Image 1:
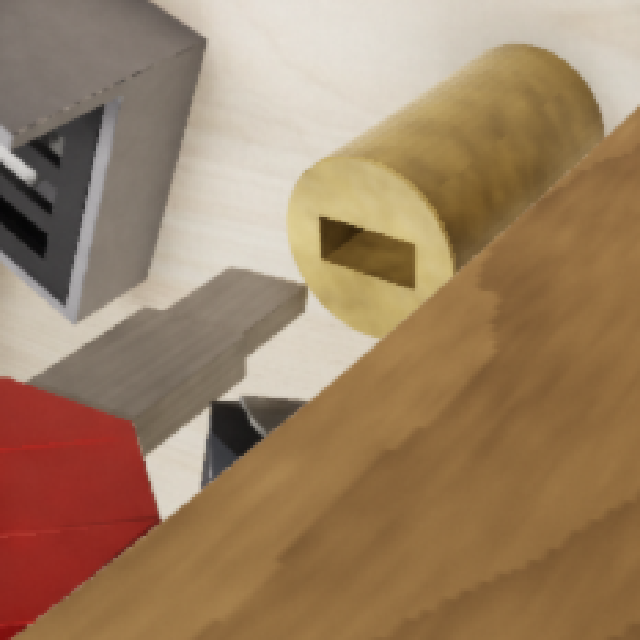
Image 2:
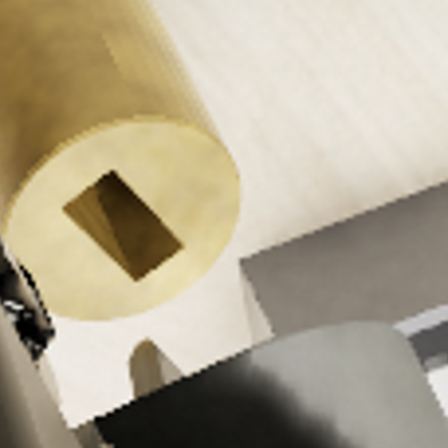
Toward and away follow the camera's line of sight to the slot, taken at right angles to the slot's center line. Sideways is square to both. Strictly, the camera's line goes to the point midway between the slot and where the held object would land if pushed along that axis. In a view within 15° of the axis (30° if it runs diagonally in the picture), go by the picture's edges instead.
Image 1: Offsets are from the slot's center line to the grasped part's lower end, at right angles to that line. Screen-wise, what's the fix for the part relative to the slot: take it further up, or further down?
Take it further down on the screen.
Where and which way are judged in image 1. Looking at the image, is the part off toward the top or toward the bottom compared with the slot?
It's off toward the top of the image.
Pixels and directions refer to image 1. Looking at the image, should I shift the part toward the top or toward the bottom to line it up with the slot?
Shift it toward the bottom of the image.
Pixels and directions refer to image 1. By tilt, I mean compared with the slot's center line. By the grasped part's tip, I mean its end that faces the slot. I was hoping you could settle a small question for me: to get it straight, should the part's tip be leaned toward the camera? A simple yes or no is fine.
Yes
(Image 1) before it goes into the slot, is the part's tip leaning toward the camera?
no
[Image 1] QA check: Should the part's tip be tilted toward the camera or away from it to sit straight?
The tip should be tilted 10° toward the camera.
